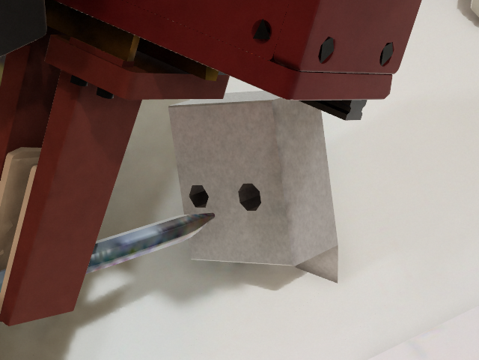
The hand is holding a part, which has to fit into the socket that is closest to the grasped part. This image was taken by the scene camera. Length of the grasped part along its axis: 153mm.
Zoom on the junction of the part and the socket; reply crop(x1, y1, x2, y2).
crop(160, 100, 310, 250)
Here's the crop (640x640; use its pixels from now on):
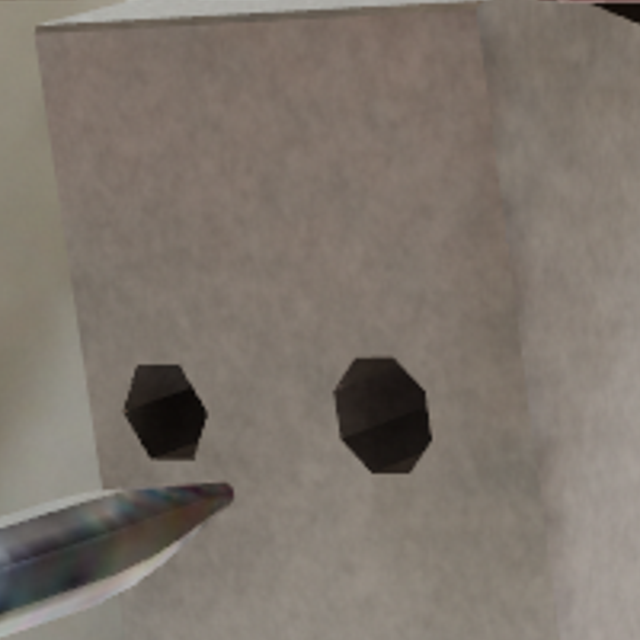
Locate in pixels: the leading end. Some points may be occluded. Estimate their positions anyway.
[228, 491]
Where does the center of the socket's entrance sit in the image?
[382, 415]
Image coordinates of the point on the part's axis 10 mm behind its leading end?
[140, 525]
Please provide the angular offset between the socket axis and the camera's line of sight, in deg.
40
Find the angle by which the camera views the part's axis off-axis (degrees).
42
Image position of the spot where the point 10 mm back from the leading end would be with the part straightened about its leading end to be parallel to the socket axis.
[140, 526]
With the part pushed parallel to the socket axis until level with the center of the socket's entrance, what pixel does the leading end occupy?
[348, 445]
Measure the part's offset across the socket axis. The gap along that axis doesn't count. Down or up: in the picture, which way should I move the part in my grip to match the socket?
up
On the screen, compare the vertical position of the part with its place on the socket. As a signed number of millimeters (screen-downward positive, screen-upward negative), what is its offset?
+1.2 mm
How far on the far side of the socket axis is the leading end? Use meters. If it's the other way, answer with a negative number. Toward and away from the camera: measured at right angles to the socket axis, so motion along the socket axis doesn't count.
0.0042
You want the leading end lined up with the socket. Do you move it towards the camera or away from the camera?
towards
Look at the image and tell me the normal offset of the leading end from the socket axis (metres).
0.0043
